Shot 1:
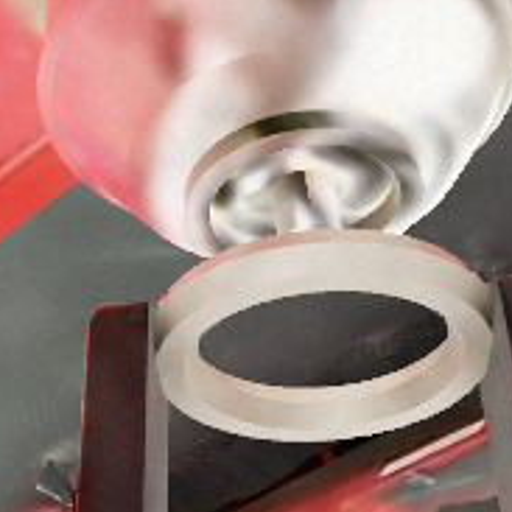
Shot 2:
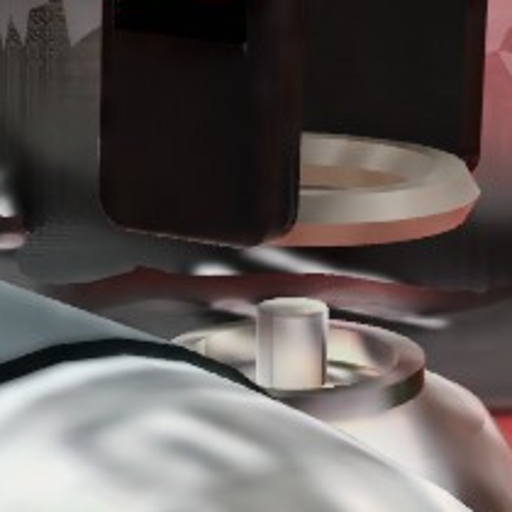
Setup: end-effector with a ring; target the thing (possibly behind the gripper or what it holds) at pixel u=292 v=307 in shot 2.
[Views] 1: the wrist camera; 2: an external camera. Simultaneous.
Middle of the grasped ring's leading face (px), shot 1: [321, 323]
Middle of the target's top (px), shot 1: [312, 244]
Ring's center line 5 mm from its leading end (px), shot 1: [324, 361]
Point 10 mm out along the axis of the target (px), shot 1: [323, 314]
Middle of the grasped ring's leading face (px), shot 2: [293, 211]
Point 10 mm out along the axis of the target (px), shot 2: [292, 221]
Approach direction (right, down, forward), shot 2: [-0.01, 0.94, 0.33]
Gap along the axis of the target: 11.1 mm
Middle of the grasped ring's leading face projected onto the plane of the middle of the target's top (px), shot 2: [293, 306]
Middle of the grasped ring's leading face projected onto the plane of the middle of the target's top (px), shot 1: [308, 245]

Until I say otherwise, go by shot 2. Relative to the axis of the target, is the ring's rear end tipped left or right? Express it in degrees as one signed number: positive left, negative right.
-1

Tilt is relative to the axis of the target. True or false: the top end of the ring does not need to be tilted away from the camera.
True

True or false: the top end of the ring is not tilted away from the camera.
False

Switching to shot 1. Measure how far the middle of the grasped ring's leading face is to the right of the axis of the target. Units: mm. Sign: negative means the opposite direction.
-0.4

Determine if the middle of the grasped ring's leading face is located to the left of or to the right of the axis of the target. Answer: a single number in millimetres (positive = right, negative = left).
-0.4
